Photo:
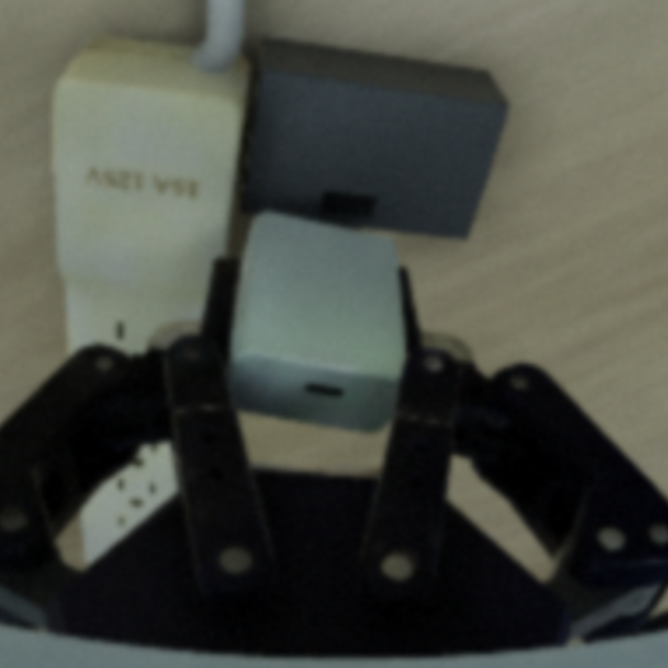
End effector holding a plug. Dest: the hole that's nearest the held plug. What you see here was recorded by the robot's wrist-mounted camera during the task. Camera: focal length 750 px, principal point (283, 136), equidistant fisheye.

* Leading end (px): (319, 217)
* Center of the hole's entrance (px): (348, 205)
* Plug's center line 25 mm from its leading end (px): (318, 278)
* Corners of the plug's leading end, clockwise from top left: (297, 203), (346, 213), (340, 230), (292, 220)
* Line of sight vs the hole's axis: 33 degrees
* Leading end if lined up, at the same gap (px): (349, 210)
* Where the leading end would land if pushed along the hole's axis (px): (318, 211)

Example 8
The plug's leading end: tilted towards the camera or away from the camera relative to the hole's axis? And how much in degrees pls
5 degrees towards

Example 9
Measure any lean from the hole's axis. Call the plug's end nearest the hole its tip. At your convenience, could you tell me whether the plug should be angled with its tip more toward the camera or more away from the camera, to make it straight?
Away

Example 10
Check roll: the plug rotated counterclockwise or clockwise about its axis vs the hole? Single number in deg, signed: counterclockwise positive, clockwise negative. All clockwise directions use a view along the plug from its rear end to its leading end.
-6

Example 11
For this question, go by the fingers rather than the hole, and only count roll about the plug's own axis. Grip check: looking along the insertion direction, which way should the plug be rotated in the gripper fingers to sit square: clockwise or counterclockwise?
Counterclockwise

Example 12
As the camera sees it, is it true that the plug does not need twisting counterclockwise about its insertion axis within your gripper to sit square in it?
No

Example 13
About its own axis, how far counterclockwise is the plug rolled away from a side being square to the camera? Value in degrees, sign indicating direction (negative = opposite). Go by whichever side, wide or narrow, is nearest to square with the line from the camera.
-16
